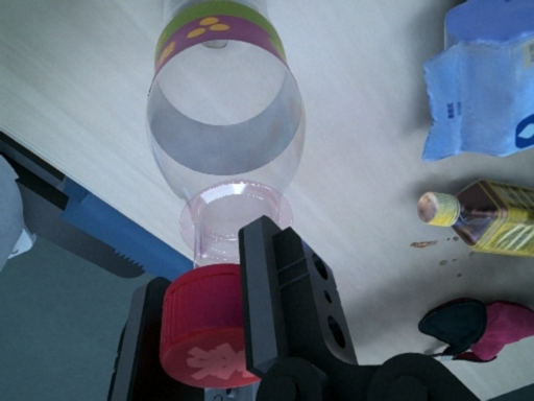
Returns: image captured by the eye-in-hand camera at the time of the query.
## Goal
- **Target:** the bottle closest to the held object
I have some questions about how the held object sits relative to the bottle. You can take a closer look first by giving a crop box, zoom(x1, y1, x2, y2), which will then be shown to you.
zoom(100, 181, 320, 401)
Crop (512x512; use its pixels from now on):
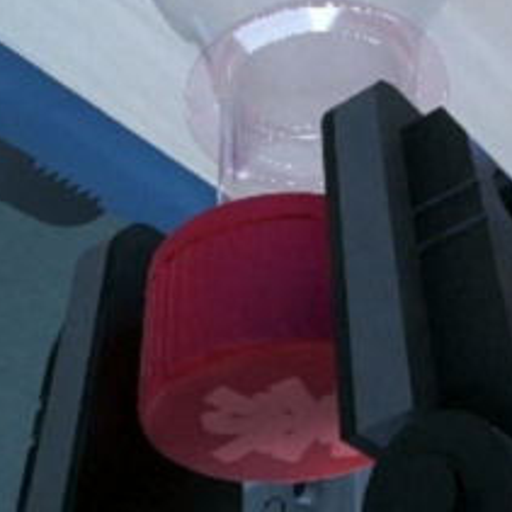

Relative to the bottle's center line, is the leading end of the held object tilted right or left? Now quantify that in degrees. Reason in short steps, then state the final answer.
Leading end at (287, 278)
10 mm back along its center line: (289, 362)
If it were straight, that would be at (292, 361)
The difference has a component of 2.6 px left
At about 10.05 px/mm, that's 2.6 / 10.05 = 0.3 mm
Its tail end leans asin(0.3 / 10) = 2° that way, so its leading end points right
So: Right, 2 degrees

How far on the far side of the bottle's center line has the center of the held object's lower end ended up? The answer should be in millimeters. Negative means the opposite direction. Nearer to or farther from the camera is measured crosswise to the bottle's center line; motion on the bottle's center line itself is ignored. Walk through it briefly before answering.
Leading end at (287, 278), bottle at (328, 198)
Gap along the axis ≈ 8.4 mm
Pushed straight on, it lands at (284, 216)
Its miss has a component of 13.4 px to the far side
Scale that way ≈ 5.59 px/mm
Offset = 13.4 / 5.59 = 2.4 mm
So: 2.4
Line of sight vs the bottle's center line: 51 degrees
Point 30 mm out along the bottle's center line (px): (353, 457)
